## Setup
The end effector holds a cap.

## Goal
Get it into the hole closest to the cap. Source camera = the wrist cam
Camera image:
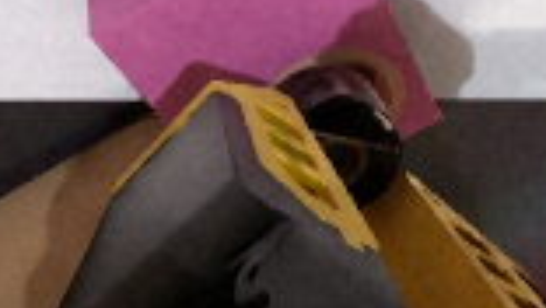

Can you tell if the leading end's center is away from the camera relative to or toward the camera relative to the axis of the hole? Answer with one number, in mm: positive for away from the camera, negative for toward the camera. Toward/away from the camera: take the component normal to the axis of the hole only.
-2
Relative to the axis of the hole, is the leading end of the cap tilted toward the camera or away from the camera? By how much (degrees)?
Away, 16°
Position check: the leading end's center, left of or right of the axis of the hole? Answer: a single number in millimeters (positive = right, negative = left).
-4
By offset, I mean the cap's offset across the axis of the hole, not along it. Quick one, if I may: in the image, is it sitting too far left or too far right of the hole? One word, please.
left
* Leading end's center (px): (320, 121)
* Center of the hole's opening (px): (331, 110)
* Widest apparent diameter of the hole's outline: 124 px
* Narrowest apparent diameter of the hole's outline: 87 px
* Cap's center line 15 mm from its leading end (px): (333, 151)
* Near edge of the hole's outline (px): (315, 66)
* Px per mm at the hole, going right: 3.9
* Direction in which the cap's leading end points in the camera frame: [-0.13, -0.38, 0.91]
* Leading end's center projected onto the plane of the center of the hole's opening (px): (315, 109)
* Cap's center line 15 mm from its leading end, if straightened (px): (337, 164)
